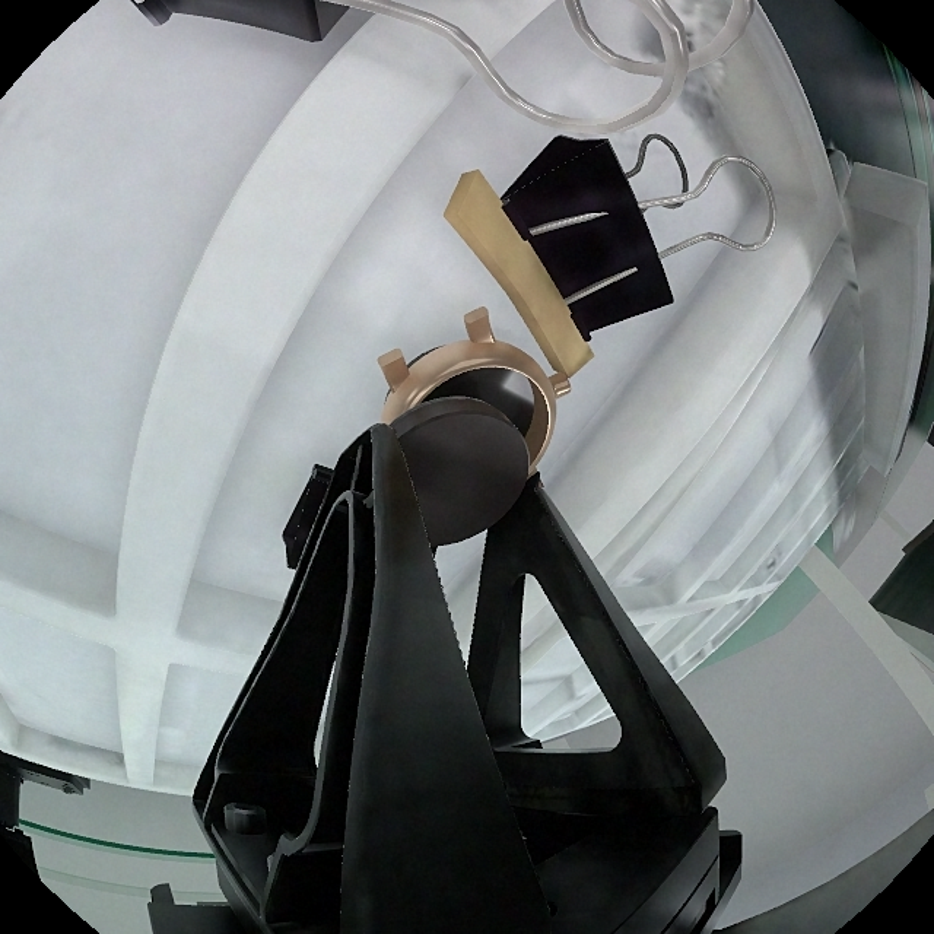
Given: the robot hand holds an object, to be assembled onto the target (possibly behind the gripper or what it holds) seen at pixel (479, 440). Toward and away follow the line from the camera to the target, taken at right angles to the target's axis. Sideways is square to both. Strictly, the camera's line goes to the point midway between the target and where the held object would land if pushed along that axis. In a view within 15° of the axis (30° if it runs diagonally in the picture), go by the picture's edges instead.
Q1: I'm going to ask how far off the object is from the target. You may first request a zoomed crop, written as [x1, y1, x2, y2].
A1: [220, 290, 590, 660]
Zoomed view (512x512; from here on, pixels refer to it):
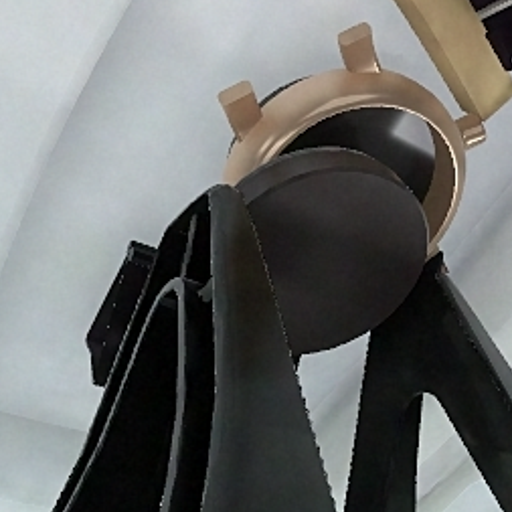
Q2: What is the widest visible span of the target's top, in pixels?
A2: 250
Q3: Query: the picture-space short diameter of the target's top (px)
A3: 193
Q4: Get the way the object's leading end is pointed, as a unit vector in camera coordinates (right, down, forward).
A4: [-0.35, -0.58, 0.74]
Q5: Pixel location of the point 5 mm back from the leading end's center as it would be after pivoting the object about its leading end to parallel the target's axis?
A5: [319, 265]
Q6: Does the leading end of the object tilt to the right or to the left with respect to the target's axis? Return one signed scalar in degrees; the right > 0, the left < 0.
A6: 0
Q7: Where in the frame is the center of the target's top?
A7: [360, 207]
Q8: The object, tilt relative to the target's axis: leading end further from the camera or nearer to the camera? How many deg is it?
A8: 0°
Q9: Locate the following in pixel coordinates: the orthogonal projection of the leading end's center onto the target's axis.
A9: [364, 214]
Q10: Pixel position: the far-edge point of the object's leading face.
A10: [350, 306]
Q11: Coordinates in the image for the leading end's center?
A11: [309, 245]
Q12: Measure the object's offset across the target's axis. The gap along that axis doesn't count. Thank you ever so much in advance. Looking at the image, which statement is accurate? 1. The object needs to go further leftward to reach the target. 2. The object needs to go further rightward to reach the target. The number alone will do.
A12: 2
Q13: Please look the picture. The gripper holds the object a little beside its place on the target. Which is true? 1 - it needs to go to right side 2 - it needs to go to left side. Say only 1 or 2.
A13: 1
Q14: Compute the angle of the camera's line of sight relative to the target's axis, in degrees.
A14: 40
